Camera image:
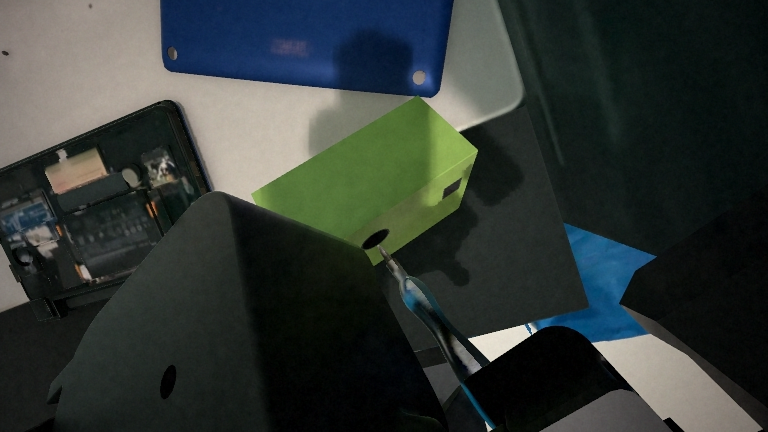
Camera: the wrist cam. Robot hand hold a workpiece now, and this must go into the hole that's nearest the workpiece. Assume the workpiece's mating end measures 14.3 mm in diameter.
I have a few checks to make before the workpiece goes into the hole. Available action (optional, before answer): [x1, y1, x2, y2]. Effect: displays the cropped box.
[340, 230, 460, 350]
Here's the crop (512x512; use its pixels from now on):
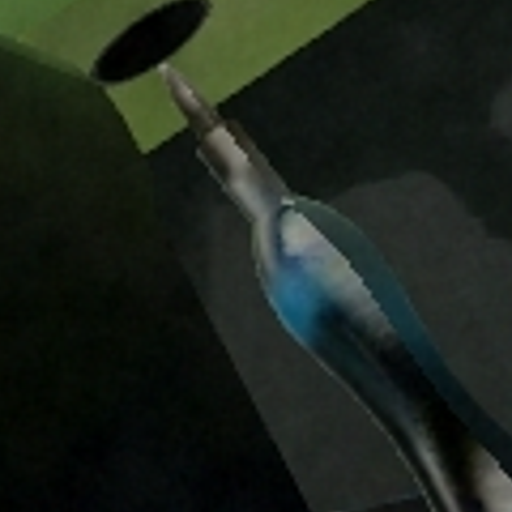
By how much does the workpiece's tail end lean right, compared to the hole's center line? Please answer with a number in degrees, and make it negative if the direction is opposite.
+2
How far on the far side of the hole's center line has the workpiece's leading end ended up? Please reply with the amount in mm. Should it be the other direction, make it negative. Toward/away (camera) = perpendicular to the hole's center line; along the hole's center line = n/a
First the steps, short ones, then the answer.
Leading end at x=161, y=64, hole at x=151, y=41
Gap along the axis ≈ 4.1 mm
Pushed straight in, it lands at x=144, y=40
Its miss has a component of 5.3 px toward the camera
Scale that way ≈ 2.66 px/mm
Offset = 5.3 / 2.66 = 2.0 mm
=> -2.0
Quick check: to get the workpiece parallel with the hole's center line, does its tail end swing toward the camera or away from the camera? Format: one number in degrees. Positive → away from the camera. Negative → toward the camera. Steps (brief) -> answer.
If it were straight, the workpiece would be seen about 71° from end-on
It's seen about 76° from end-on
Its tail end leans 76 - 71 = 5° away from the camera, so its leading end points toward the camera
=> -5
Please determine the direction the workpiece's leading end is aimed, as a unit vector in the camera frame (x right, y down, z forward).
[-0.59, -0.74, 0.31]
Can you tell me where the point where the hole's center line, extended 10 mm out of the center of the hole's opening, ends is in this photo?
x=193, y=101
